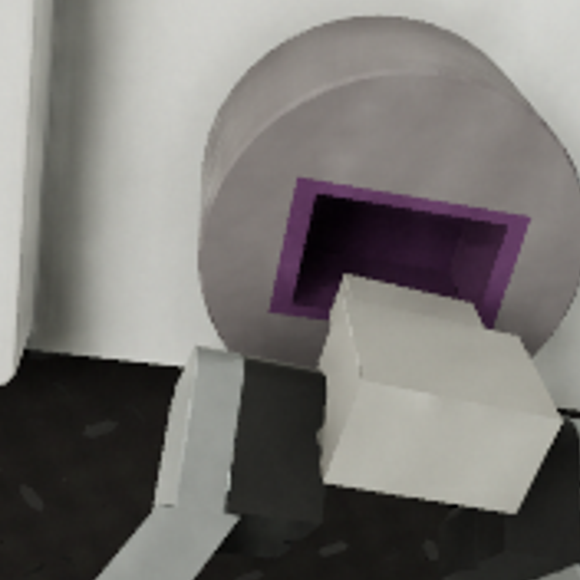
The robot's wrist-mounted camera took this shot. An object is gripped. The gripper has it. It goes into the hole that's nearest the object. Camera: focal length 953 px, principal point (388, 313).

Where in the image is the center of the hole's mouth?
(399, 265)
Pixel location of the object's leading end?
(399, 317)
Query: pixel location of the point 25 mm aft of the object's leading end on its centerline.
(442, 446)
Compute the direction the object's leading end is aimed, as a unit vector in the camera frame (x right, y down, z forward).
[-0.16, -0.50, 0.85]
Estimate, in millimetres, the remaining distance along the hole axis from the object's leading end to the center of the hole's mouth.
3.0 mm
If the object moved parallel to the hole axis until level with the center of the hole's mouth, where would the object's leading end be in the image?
(395, 304)
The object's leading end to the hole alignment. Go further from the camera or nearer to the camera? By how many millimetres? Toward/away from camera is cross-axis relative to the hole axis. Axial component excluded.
nearer, 5.2 mm
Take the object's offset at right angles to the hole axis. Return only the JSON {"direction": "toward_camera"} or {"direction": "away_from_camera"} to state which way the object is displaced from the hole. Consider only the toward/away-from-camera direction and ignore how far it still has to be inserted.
{"direction": "away_from_camera"}
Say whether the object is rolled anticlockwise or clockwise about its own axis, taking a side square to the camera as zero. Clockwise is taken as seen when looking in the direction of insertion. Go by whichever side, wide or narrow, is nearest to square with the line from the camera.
clockwise
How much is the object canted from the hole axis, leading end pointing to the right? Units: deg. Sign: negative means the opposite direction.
-1
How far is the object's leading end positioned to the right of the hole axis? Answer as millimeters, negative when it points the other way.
-1.9
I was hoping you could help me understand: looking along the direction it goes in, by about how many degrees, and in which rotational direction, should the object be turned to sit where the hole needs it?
5° counterclockwise
